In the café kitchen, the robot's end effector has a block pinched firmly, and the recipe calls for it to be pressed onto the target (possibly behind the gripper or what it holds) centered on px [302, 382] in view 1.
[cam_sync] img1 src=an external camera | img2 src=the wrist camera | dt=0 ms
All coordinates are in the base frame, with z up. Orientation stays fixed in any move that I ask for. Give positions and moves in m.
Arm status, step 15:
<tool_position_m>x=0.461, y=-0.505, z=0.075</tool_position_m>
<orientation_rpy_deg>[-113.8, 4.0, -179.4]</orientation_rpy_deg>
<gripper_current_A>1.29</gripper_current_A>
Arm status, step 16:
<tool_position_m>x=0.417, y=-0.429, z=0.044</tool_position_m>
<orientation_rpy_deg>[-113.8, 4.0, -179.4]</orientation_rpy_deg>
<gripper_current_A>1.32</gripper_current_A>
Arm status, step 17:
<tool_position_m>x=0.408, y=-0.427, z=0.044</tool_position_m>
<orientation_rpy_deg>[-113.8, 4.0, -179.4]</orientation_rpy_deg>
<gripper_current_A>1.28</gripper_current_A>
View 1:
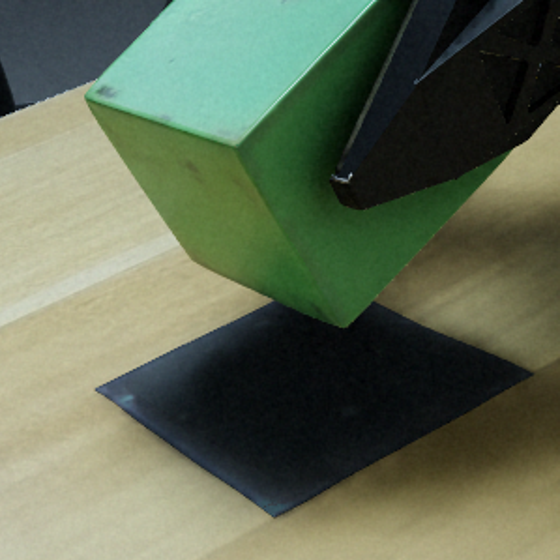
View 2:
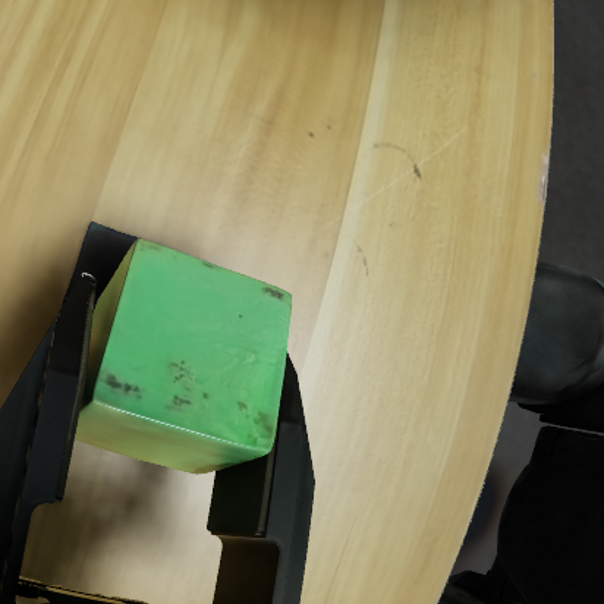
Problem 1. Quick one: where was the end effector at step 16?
x=0.417, y=-0.429, z=0.044

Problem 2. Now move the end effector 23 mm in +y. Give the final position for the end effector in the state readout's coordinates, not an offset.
x=0.408, y=-0.404, z=0.044

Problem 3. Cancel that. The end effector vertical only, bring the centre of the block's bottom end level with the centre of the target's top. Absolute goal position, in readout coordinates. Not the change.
x=0.408, y=-0.427, z=0.019
